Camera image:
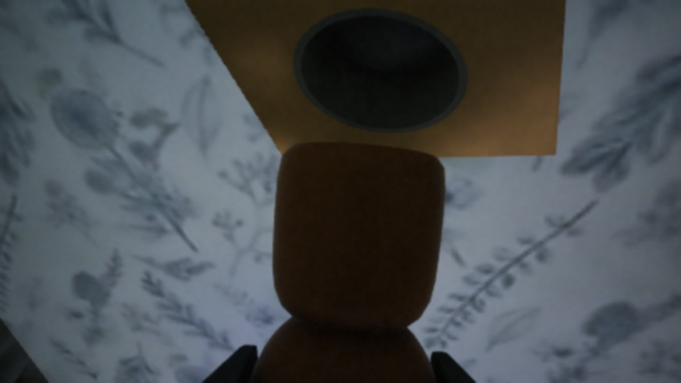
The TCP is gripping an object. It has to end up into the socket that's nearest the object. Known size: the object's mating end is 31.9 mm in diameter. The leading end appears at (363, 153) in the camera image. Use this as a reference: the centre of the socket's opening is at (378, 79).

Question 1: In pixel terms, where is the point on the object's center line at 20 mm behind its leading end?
(354, 257)
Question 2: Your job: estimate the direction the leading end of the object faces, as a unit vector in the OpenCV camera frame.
[0.08, -1.00, 0.04]
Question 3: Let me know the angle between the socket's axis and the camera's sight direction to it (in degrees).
47.6
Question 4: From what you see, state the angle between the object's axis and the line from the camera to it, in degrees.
83.3
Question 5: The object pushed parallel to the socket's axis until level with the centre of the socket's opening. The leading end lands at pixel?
(377, 78)
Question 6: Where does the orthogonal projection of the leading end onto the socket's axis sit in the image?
(364, 153)
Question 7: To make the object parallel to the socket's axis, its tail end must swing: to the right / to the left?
left
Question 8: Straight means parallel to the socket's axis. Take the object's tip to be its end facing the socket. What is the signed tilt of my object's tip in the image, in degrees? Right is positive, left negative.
-6.0°
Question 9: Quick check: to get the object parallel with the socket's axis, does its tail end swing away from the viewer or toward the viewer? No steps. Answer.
toward
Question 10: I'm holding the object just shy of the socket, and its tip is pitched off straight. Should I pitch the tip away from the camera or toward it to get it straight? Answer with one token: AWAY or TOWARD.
AWAY
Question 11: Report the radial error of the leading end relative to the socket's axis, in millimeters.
0.2
